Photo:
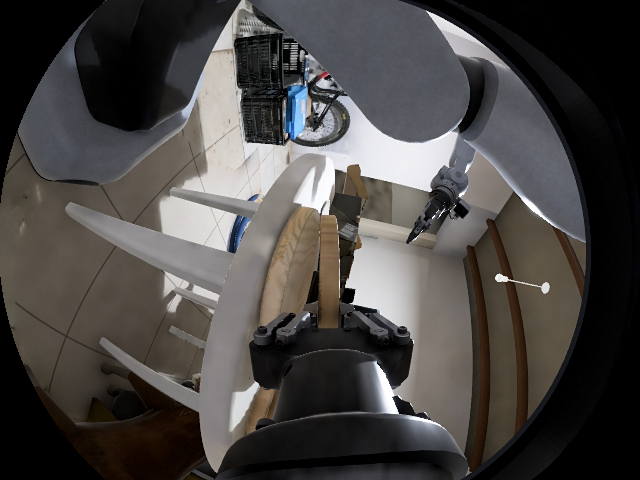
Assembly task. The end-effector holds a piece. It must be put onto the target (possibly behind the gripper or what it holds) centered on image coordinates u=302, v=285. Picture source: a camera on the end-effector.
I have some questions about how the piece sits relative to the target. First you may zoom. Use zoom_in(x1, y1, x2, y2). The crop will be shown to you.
zoom_in(170, 120, 440, 390)
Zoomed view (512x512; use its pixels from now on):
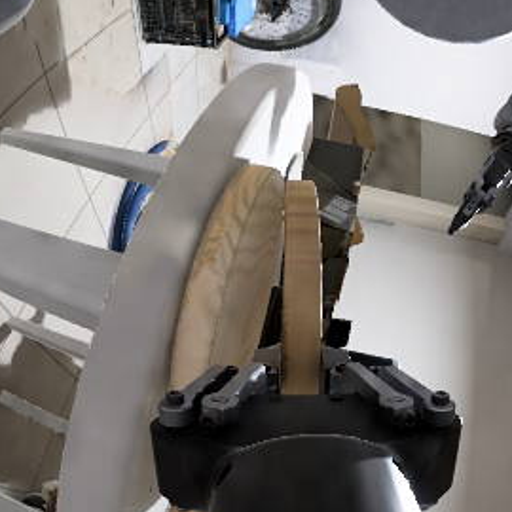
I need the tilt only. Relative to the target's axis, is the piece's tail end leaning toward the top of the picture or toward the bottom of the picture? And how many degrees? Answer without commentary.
12° up
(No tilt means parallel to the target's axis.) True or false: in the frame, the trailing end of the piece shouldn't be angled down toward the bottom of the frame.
False
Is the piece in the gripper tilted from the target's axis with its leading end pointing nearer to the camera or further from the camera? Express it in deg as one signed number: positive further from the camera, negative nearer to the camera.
-3
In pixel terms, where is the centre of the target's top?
(250, 313)
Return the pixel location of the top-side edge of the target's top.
(283, 178)
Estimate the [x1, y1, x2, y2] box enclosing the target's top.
[202, 169, 284, 454]
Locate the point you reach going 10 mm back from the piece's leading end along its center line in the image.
(296, 323)
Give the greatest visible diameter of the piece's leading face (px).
285
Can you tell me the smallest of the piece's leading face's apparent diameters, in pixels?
4
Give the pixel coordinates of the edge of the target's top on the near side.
(221, 305)
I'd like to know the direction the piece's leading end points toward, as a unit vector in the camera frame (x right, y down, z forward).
[-1.00, -0.02, 0.01]
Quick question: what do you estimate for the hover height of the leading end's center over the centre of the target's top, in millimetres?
22.8
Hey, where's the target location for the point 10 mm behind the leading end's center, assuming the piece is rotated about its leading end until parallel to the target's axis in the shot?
(296, 326)
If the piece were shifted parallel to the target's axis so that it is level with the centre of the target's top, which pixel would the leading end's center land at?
(252, 315)
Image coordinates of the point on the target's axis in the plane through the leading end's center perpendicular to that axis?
(282, 321)
